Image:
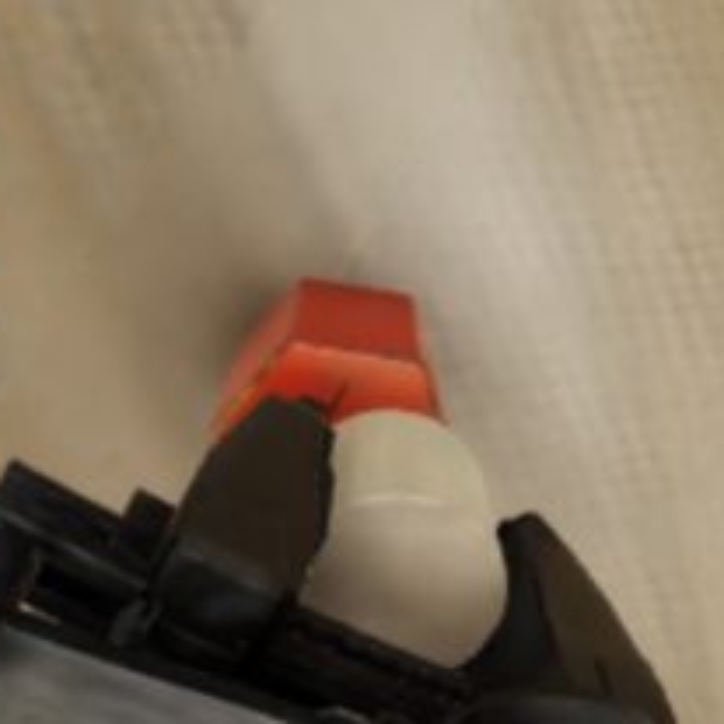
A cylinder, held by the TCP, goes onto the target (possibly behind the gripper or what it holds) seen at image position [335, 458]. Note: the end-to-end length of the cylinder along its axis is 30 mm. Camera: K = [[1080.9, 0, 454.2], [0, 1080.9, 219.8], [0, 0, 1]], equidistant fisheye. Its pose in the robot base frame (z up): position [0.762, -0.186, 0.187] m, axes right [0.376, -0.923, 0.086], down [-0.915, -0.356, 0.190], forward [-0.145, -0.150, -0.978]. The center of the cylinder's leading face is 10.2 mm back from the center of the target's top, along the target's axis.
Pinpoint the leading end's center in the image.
(388, 496)

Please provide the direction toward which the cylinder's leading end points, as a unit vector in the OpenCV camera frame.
[-0.09, -0.20, 0.98]

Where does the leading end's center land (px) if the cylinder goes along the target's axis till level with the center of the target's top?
(386, 469)

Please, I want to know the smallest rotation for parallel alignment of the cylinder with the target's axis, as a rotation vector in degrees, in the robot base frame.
[0, 0, 0]

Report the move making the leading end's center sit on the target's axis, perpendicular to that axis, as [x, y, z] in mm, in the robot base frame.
[-1.1, 8.3, 0.0]

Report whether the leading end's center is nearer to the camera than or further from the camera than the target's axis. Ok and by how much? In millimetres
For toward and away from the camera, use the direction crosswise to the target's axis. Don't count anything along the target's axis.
Further, 2.0 mm

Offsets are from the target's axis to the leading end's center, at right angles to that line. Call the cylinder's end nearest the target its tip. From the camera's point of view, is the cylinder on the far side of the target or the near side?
The far side
